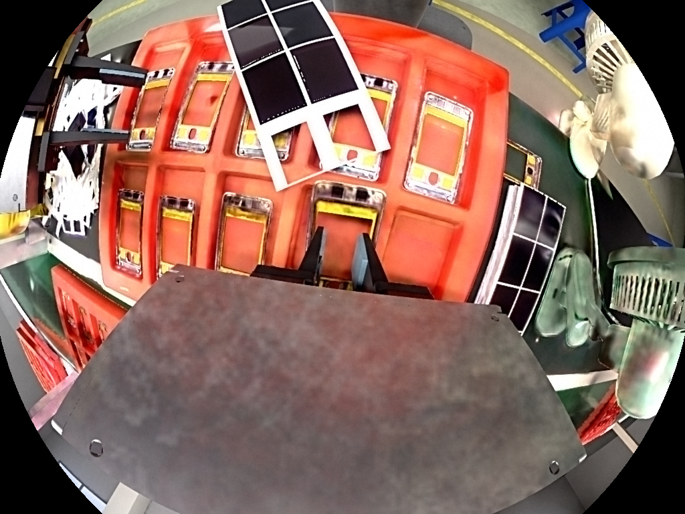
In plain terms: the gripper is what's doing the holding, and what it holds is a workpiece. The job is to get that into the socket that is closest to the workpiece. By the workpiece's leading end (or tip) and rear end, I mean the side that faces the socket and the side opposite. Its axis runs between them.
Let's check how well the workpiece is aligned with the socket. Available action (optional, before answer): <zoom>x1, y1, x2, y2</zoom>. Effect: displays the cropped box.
<zoom>150, 80, 540, 470</zoom>
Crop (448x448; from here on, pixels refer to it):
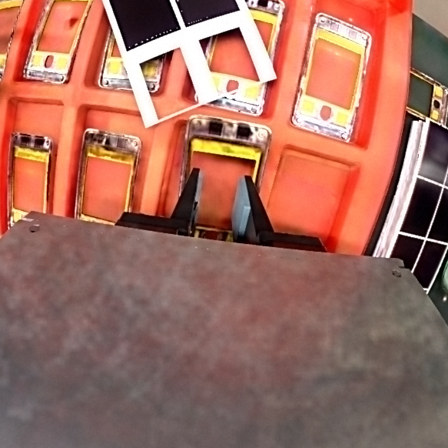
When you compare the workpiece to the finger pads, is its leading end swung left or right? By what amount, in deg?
Hard to tell from this view: probably between 11° left and 20° right. A closer look or another angle would help.
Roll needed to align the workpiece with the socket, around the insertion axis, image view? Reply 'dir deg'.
cw 3
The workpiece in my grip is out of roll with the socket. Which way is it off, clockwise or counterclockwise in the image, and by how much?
Counterclockwise, by 3°.
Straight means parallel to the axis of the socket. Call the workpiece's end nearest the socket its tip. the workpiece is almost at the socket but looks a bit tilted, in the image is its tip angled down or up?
its tip is angled up.
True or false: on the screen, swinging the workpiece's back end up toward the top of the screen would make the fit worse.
False
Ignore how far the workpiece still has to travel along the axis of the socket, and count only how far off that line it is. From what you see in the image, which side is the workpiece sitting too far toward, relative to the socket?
The right
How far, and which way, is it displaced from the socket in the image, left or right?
12.5 mm right
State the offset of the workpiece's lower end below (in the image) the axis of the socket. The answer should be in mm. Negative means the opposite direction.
-19.4
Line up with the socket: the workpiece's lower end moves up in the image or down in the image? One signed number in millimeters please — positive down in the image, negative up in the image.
19.4
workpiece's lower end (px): [218, 194]
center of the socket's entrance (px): [201, 216]
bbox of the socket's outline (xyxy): [146, 117, 266, 298]
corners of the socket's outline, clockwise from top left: [174, 117], [266, 137], [225, 298], [146, 282]
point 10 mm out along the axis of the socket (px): [200, 220]
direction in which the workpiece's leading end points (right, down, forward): [-0.01, -0.42, 0.91]
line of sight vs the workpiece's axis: 23°
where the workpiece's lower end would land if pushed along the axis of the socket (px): [218, 189]
